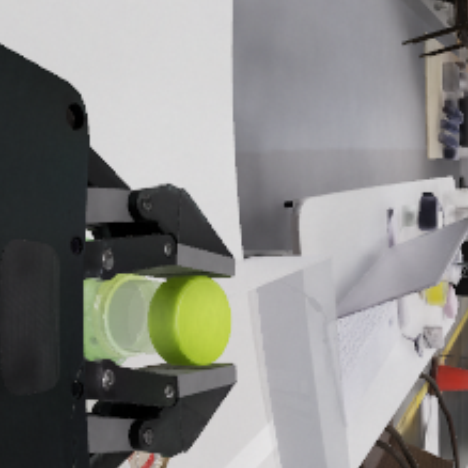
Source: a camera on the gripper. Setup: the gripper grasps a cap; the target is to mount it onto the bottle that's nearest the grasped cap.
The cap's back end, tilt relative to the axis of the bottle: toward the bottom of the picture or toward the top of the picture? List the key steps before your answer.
Leading end at (180,321)
10 mm back along its center line: (200,320)
If it were straight, that would be at (201,323)
The difference has a component of 2.1 px toward the top of the picture
At about 3.08 px/mm, that's 2.1 / 3.08 = 0.7 mm
Its back end leans asin(0.7 / 10) = 4° that way, so its leading end points toward the bottom of the picture
=> Up

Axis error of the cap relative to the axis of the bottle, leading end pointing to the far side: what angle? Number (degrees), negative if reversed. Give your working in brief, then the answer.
If it were straight, the cap would be seen about 48° from end-on
It's seen about 45° from end-on
Its back end leans 48 - 45 = 3° to the near side, so its leading end points to the far side
=> 3
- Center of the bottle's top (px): (153,317)
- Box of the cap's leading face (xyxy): [147, 276, 208, 365]
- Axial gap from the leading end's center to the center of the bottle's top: 11.2 mm
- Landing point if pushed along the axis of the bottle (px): (157,319)
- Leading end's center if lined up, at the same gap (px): (176,319)
